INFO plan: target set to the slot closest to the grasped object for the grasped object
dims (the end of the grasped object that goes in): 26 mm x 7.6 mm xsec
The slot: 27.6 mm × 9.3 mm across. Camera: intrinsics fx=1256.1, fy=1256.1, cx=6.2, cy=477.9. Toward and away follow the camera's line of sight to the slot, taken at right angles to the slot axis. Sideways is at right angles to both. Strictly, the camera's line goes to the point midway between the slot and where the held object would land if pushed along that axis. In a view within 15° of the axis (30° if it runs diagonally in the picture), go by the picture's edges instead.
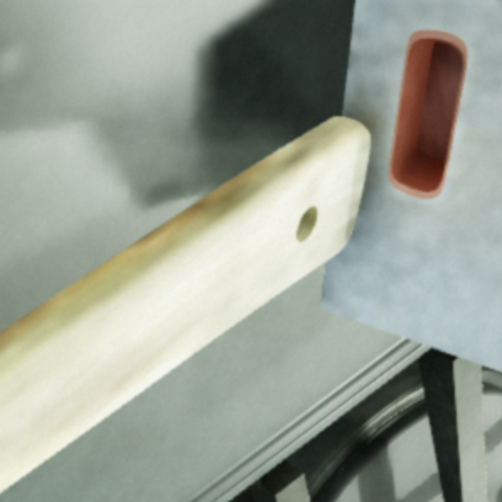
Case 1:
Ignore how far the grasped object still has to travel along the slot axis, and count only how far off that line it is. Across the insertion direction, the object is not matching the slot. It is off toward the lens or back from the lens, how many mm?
Back from the lens, 17.7 mm.

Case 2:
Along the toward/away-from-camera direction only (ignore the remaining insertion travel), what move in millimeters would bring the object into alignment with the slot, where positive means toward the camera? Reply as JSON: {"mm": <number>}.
{"mm": 17.7}

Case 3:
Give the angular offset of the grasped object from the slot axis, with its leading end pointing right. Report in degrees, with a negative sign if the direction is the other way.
+6

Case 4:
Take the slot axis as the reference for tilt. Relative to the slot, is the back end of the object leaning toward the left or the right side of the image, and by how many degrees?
Toward the left side, 6 degrees

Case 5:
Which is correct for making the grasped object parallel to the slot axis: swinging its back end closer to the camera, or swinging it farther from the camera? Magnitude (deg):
farther, 5°

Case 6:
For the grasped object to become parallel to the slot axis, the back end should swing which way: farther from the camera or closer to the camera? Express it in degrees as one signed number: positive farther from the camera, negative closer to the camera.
+5

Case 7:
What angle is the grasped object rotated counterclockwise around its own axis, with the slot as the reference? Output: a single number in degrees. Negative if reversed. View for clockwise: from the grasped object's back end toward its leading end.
-1

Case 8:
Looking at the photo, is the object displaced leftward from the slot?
Yes
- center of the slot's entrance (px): [426, 117]
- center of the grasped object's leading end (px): [348, 177]
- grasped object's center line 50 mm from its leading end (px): [191, 292]
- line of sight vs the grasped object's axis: 34°
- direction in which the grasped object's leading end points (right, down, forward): [0.64, -0.49, 0.58]
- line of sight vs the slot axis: 35°
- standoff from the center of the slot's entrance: 2.0 mm
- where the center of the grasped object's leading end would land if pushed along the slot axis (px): [353, 172]
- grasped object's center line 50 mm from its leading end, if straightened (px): [202, 332]
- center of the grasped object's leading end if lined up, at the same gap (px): [420, 123]
